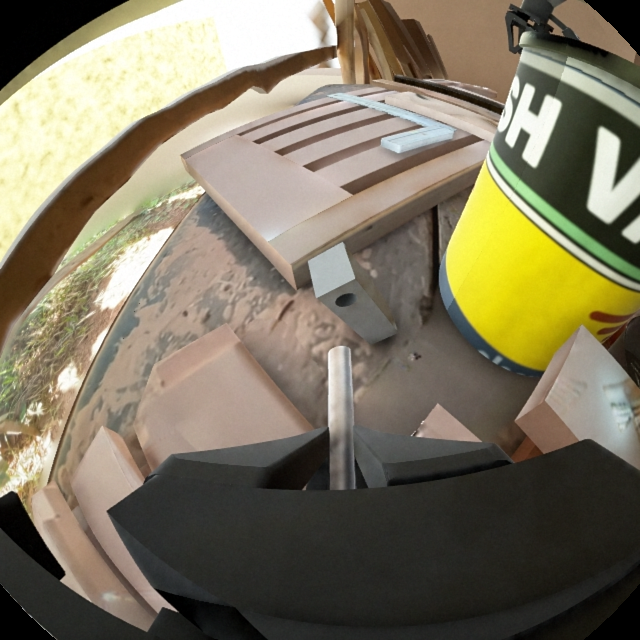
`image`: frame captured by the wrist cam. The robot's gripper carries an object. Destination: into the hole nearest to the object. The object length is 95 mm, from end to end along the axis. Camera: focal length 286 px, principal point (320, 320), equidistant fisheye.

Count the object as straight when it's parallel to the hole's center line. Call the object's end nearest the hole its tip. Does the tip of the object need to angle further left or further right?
Further left
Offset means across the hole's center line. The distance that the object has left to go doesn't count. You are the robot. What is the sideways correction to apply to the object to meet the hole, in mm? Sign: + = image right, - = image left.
+9.8 mm
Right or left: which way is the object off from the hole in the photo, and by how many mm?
Left, 9.8 mm
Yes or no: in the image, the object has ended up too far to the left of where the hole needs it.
Yes
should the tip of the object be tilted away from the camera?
no
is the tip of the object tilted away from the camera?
yes
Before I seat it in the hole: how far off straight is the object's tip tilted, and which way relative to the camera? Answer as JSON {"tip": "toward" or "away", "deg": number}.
{"tip": "away", "deg": 12.9}
